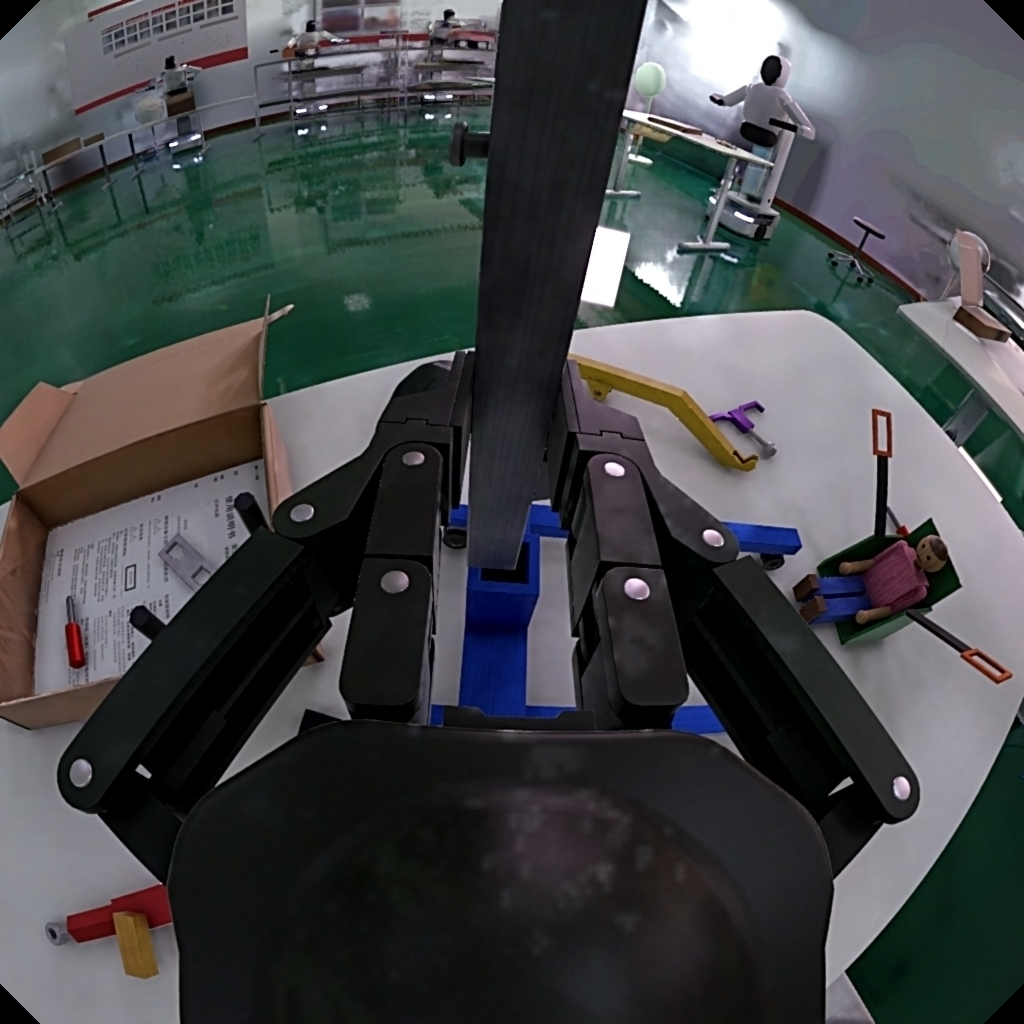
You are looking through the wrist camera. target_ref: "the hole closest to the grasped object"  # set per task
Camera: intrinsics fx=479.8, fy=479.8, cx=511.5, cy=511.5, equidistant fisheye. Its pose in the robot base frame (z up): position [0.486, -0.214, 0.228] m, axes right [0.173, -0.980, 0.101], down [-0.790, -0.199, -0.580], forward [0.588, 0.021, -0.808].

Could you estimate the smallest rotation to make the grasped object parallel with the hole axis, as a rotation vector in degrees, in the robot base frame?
[0, 4, 0]
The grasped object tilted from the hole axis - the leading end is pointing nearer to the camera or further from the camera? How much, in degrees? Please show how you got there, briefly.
If it were straight, the grasped object would be seen about 32° from end-on
It's seen about 27° from end-on
Its upper end leans 32 - 27 = 5° nearer to the camera, so its leading end points further from the camera
So: 5 deg further
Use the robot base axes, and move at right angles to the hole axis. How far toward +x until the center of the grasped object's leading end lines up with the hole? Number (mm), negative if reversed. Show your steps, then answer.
Move to the right ≈ 6.4 mm, along [0.06, -1.00, 0.00]
Move further from the camera ≈ 4.9 mm, along [1.00, 0.06, 0.00]
x: 6.4 × 0.06 + 4.9 × 1.0 = 5.3 mm
So: +5.3
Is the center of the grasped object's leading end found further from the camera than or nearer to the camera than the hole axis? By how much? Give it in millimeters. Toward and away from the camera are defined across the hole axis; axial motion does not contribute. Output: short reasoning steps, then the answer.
Leading end at (491, 547), hole at (504, 561)
Gap along the axis ≈ 17.9 mm
Pushed straight in, it lands at (489, 568)
Its miss has a component of 9.5 px nearer to the camera
Scale that way ≈ 1.94 px/mm
Offset = 9.5 / 1.94 = 4.9 mm
So: 4.9 mm nearer
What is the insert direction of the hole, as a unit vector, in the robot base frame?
[0.00, 0.00, -1.00]
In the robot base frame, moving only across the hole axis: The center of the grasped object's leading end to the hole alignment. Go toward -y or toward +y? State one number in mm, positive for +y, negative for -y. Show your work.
Move to the right ≈ 6.4 mm, along [0.06, -1.00, 0.00]
Move further from the camera ≈ 4.9 mm, along [1.00, 0.06, 0.00]
y: 6.4 × -1.0 + 4.9 × 0.06 = -6.1 mm
So: -6.1
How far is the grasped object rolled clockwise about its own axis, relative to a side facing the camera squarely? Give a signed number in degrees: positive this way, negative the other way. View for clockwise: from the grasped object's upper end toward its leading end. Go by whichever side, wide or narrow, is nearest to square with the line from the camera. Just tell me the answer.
-4
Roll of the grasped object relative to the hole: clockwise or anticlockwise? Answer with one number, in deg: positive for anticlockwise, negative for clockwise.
+1
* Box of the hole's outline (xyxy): [479, 539, 528, 583]
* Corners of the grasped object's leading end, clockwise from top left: (469, 524), (516, 528), (515, 571), (465, 567)
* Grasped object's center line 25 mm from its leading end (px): (495, 516)
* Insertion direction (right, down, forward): [-0.10, 0.58, 0.81]
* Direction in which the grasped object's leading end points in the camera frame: [-0.10, 0.52, 0.85]
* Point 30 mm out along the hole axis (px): (511, 523)
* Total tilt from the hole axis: 4 deg
